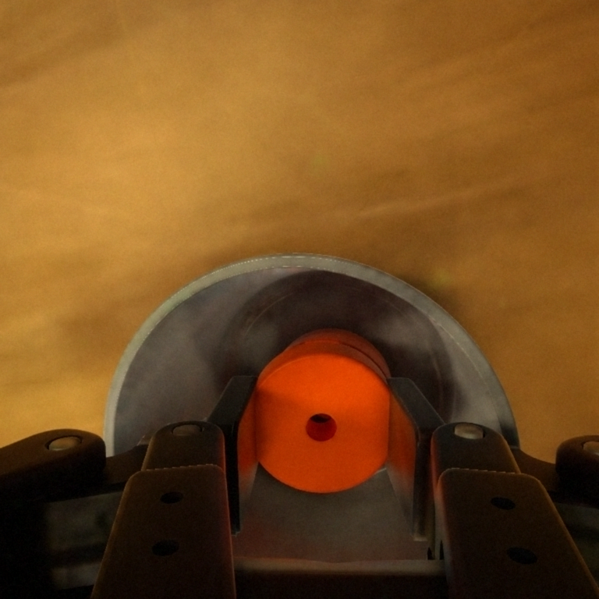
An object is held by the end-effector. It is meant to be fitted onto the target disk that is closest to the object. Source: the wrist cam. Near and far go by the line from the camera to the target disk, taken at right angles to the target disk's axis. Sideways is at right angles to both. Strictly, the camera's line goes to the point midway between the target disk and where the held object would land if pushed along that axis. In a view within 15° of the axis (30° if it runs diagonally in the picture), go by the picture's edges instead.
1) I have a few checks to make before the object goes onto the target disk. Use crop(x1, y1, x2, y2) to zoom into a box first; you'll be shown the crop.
crop(180, 270, 470, 560)
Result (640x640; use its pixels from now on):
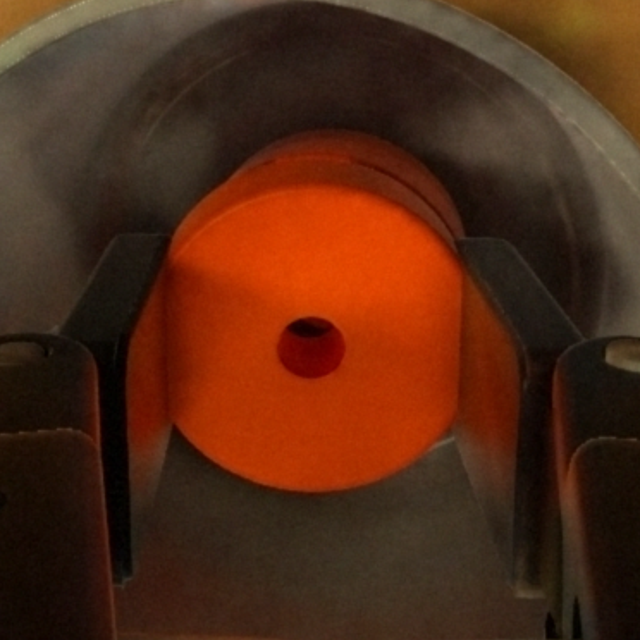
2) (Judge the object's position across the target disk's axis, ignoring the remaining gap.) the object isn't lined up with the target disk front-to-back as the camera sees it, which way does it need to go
back, away from the camera
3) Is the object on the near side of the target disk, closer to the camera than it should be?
Yes
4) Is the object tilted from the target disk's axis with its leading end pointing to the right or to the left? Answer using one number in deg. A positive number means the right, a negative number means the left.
-11
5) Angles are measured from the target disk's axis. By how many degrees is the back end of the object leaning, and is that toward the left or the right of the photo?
11°, toward the right.
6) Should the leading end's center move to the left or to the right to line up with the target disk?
right
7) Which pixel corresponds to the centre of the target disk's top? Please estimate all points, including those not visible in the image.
[320, 300]
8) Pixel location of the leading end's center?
[311, 305]
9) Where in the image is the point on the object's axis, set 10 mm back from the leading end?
[313, 345]
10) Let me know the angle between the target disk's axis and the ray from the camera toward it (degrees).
21°
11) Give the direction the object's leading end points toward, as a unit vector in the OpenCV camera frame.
[0.02, -0.22, 0.97]
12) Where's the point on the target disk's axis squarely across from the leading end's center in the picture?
[313, 318]
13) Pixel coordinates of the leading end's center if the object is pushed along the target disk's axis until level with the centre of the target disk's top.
[319, 287]
